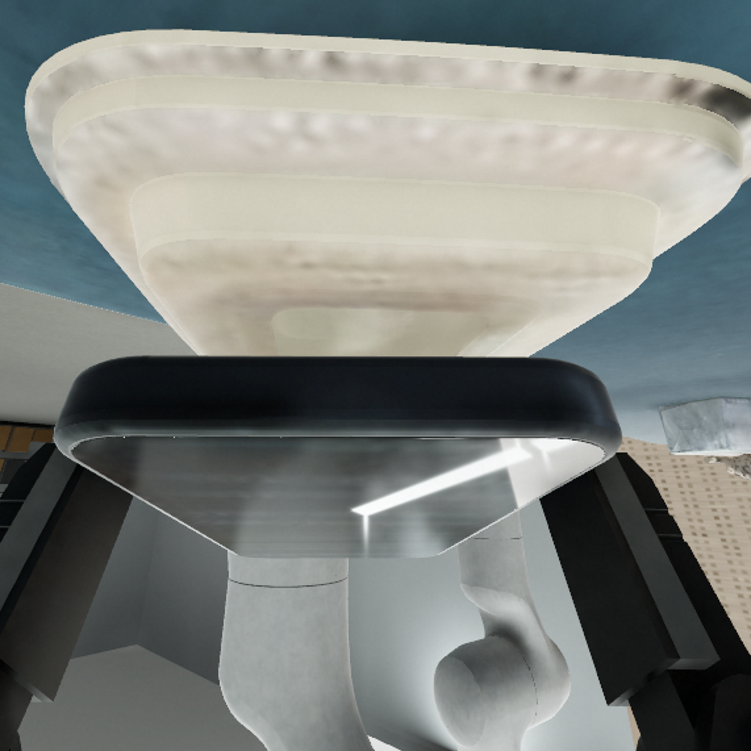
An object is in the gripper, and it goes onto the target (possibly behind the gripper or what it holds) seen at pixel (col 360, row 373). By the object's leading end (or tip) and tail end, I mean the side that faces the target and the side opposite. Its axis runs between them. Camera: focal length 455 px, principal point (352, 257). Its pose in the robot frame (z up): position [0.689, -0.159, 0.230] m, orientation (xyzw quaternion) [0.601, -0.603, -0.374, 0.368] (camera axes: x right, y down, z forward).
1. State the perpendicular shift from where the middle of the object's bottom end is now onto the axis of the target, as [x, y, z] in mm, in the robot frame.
[4.1, -6.3, 0.0]
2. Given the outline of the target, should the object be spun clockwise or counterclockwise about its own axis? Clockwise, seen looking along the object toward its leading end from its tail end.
Clockwise
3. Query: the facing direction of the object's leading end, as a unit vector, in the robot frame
[-0.20, 0.01, -0.98]
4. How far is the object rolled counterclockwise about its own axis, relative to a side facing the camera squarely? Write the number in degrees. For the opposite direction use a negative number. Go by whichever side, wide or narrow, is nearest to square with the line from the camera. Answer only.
0
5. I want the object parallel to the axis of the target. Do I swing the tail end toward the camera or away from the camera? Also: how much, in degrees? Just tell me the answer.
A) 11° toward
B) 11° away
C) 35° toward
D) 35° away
B
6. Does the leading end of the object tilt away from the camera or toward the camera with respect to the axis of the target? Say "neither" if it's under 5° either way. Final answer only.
Away
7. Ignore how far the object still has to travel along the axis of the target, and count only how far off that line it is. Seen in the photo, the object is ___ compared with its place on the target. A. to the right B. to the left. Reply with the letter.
B
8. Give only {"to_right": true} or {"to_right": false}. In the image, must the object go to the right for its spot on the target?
{"to_right": true}
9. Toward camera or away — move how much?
4.2 mm toward the camera.
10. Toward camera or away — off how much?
4.2 mm away from the camera.
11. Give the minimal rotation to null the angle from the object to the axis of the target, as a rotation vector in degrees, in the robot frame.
[0, -11, 0]
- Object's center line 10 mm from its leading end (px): (337, 525)
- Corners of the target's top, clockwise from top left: (121, 257), (663, 279), (439, 411), (247, 408)
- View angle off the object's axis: 79°
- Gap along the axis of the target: 31.4 mm
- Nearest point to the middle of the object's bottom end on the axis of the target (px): (360, 486)
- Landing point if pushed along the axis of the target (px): (340, 376)
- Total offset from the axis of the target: 7.5 mm
